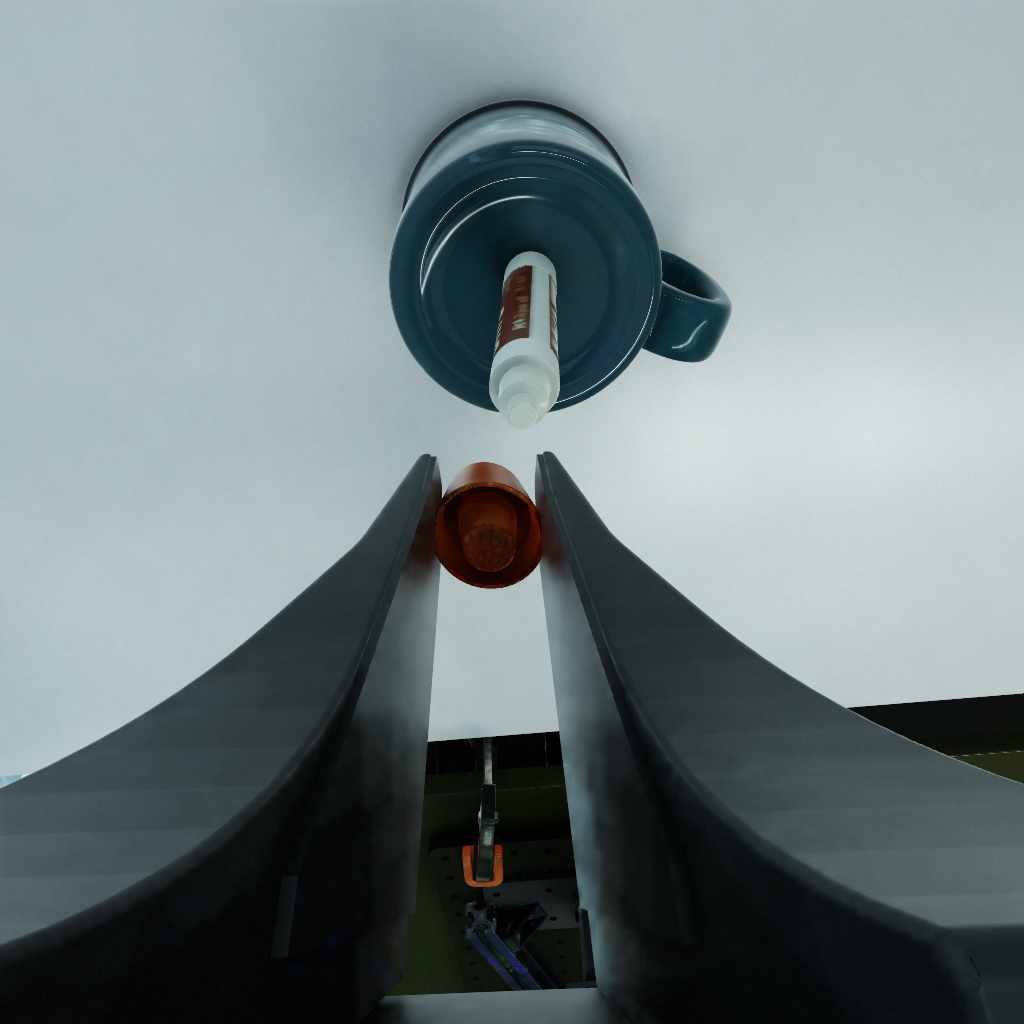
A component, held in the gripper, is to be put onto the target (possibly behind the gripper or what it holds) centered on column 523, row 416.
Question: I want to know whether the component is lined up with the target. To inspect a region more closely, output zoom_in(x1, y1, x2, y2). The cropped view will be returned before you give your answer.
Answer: zoom_in(310, 380, 630, 700)
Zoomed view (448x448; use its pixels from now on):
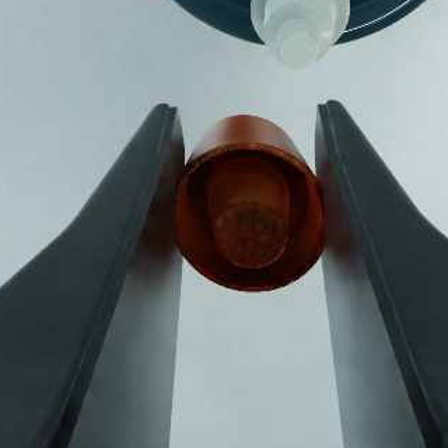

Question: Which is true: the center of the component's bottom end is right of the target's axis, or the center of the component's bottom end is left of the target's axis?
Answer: left

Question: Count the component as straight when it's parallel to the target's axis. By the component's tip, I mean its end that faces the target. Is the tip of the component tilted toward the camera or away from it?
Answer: away

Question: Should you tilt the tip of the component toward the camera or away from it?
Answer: toward

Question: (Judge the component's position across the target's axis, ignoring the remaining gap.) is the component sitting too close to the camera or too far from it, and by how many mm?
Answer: too far from the camera, 2 mm

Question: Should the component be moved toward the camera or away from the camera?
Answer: toward the camera

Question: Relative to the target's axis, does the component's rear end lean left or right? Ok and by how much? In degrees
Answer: 1.1° left

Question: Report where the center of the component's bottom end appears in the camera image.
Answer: [247, 166]

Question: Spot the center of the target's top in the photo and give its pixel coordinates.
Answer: [298, 51]

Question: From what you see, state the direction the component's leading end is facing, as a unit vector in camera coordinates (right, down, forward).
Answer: [0.01, -0.33, 0.94]

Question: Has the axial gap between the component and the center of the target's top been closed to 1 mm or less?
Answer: no

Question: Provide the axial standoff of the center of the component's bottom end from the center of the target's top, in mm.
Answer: 31

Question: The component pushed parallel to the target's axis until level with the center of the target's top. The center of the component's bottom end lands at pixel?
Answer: [249, 62]

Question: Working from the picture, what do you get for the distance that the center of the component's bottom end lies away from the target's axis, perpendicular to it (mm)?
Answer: 8
